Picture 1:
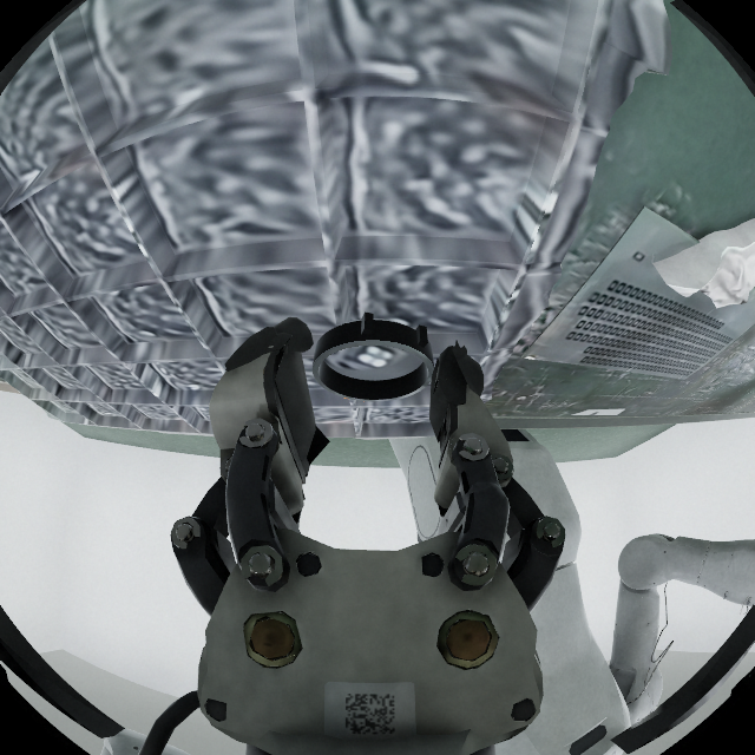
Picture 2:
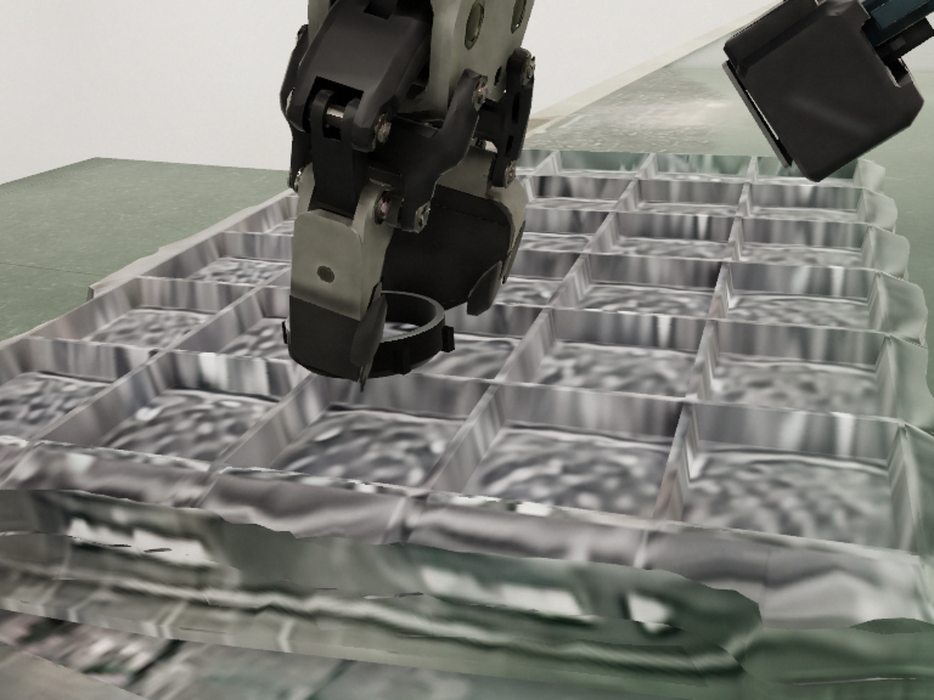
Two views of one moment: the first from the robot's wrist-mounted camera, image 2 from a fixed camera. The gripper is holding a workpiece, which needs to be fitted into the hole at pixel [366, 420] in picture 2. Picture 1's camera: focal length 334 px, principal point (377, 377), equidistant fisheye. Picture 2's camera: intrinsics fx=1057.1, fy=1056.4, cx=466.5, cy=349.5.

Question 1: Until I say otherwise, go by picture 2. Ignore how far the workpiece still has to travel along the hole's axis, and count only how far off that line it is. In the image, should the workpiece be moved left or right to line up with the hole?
Left
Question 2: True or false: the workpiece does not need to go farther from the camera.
True
